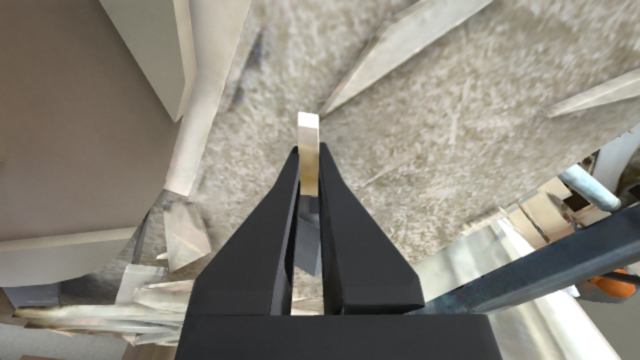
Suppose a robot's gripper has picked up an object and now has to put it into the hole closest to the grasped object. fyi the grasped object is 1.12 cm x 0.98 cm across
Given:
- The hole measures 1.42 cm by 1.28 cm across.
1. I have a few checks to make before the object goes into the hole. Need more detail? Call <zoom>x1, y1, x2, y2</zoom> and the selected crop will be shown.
<zoom>250, 130, 380, 260</zoom>
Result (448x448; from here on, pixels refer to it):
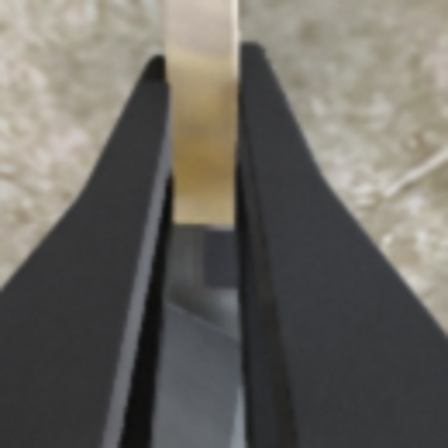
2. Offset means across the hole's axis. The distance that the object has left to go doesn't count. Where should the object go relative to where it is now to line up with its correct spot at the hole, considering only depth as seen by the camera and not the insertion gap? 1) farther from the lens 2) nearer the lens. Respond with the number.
2
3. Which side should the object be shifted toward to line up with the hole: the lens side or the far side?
the lens side
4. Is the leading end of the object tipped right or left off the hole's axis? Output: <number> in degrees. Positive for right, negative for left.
3
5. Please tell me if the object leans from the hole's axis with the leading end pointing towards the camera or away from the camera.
away
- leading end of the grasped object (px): [206, 203]
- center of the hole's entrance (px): [244, 259]
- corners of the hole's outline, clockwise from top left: [202, 229], [285, 233], [289, 291], [201, 287]
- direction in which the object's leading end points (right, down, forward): [-0.02, 0.65, 0.76]
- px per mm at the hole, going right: 6.1
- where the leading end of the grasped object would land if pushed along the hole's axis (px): [203, 238]
